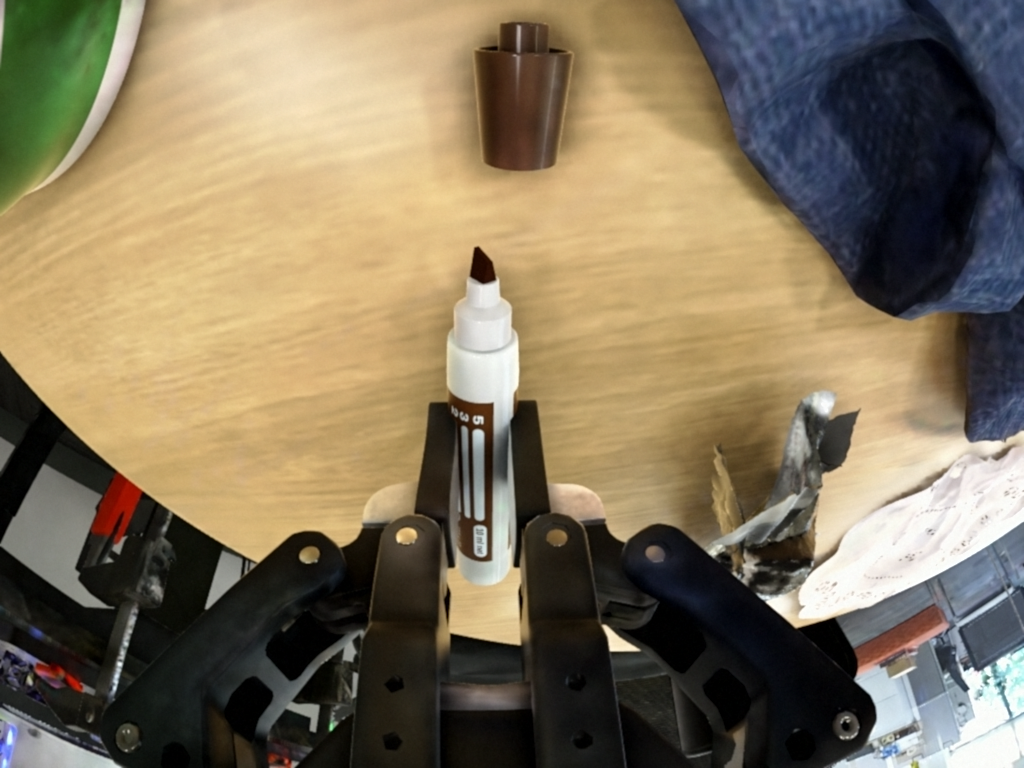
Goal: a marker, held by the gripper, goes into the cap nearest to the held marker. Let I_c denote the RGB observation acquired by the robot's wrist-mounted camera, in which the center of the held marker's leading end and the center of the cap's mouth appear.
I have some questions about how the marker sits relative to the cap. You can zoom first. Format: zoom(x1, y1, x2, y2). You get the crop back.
zoom(310, 90, 620, 400)
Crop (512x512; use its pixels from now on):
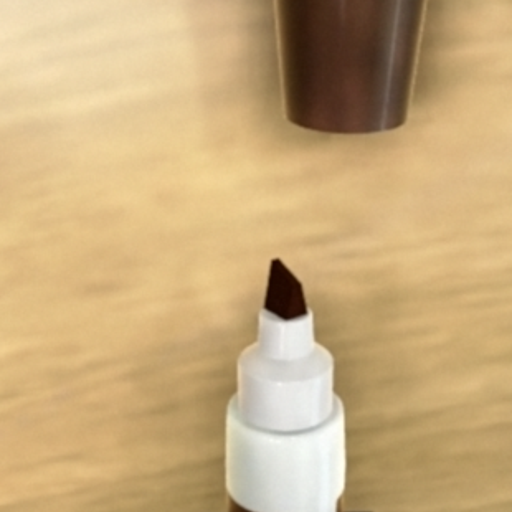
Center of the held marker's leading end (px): [283, 262]
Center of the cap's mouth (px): [346, 115]
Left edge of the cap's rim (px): [289, 114]
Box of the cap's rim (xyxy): [289, 100, 402, 132]
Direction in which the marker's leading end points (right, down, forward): [0.04, -0.80, -0.60]
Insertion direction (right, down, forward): [0.03, -0.74, -0.68]
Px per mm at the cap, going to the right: 8.1
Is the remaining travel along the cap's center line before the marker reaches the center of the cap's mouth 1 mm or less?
No
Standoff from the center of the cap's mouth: 17 mm
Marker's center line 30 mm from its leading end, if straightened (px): [285, 448]
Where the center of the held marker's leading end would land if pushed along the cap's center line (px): [283, 137]
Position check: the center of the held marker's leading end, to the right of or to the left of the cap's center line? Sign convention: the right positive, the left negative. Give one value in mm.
-7
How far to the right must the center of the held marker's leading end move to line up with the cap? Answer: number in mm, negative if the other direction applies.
7
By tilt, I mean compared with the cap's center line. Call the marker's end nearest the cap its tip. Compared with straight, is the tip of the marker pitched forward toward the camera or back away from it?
The tip is pitched back away from the camera.
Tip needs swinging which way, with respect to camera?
Toward the camera.
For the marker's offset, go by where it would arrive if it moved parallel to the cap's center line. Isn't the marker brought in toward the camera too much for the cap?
Yes
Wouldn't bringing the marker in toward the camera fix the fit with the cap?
No
